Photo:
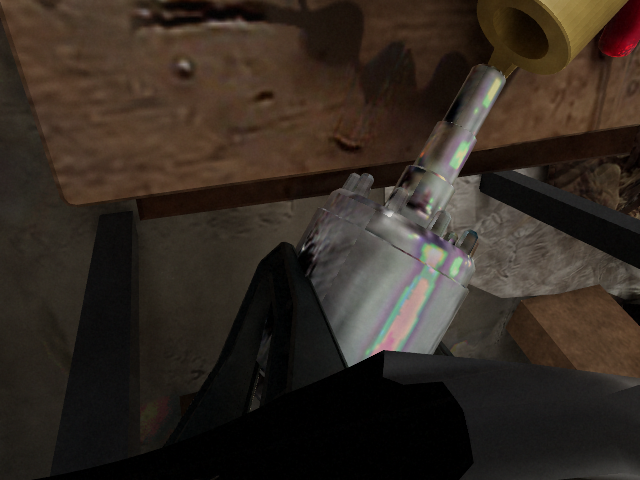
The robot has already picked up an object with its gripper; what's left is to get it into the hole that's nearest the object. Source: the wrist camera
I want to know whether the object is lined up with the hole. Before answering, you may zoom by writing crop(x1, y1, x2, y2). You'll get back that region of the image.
crop(190, 0, 560, 370)
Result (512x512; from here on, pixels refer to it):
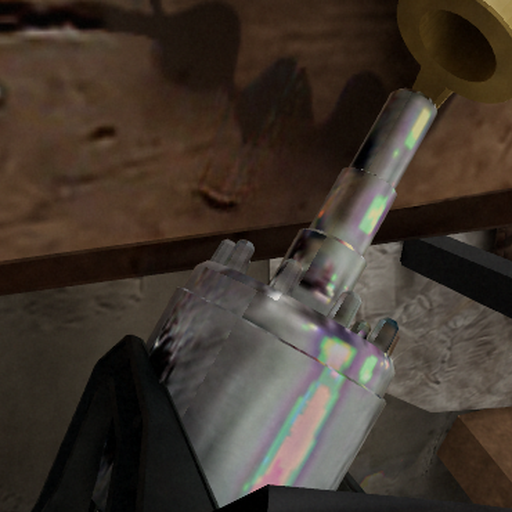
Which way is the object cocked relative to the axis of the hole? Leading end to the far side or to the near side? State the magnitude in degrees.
far side, 2°
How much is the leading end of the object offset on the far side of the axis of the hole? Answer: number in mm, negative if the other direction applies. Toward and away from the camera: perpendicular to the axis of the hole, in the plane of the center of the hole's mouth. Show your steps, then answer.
Leading end at [415, 101], hole at [456, 47]
Gap along the axis ≈ 10.0 mm
Pushed straight in, it lands at [446, 67]
Its miss has a component of 21.6 px to the far side
Scale that way ≈ 2.52 px/mm
Offset = 21.6 / 2.52 = 8.6 mm
Final answer: +8.6
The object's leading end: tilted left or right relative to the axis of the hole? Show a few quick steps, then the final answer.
Leading end at [415, 101]
50 mm back along its center line: [306, 293]
If it were straight, that would be at [264, 264]
The difference has a component of 50.8 px right
At about 4.31 px/mm, that's 50.8 / 4.31 = 11.8 mm
Its rear end leans asin(11.8 / 50) = 14° that way, so its leading end points left
Final answer: left
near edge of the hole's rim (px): [475, 26]
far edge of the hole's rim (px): [440, 65]
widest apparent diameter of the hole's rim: 92 px
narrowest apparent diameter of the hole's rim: 52 px
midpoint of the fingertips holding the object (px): [210, 398]
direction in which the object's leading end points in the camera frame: [0.49, -0.87, -0.04]
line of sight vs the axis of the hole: 61°
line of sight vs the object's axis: 65°
